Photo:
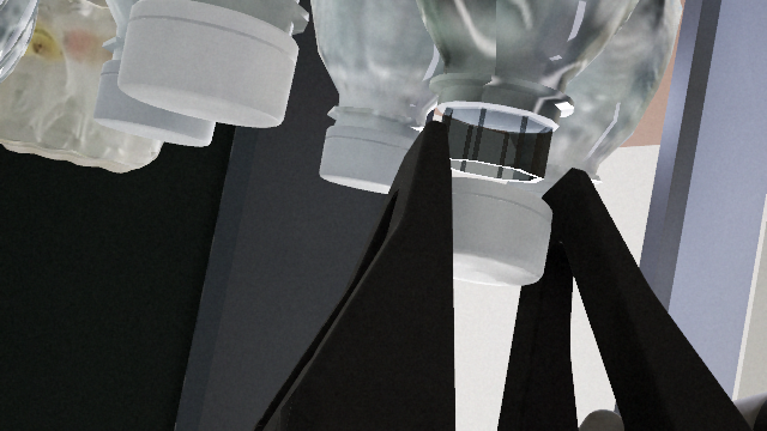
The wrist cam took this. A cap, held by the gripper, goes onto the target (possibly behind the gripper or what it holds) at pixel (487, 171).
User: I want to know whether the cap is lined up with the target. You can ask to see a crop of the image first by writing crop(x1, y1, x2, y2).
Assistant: crop(360, 30, 610, 280)
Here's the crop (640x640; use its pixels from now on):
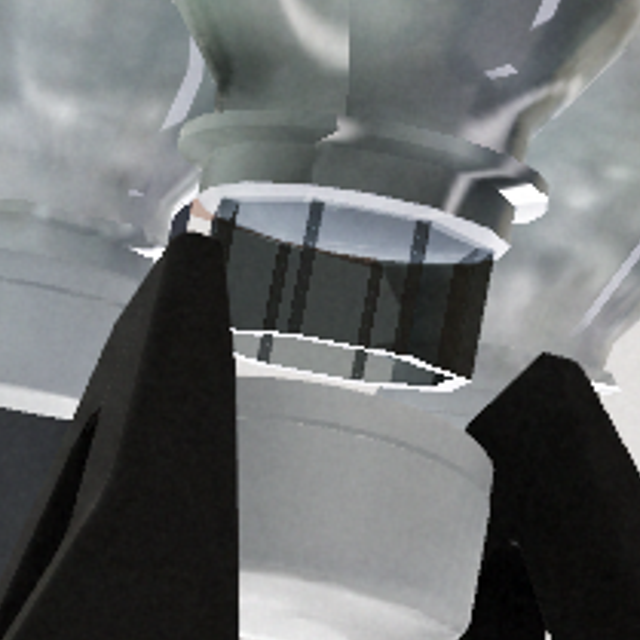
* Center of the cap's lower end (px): x=313, y=439
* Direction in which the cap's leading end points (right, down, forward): [0.20, -0.94, 0.26]
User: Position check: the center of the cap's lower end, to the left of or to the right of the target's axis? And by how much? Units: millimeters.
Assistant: 0 mm
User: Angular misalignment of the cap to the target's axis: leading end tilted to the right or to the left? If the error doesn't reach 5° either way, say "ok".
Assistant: ok
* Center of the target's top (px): x=326, y=360
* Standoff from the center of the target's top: 7 mm
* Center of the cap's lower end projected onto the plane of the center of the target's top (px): x=328, y=358
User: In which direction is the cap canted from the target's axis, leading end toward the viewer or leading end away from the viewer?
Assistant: Away
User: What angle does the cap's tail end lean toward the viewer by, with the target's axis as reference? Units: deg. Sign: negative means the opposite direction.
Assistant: +12.1
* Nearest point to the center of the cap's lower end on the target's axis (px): x=312, y=440
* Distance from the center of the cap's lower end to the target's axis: 2 mm
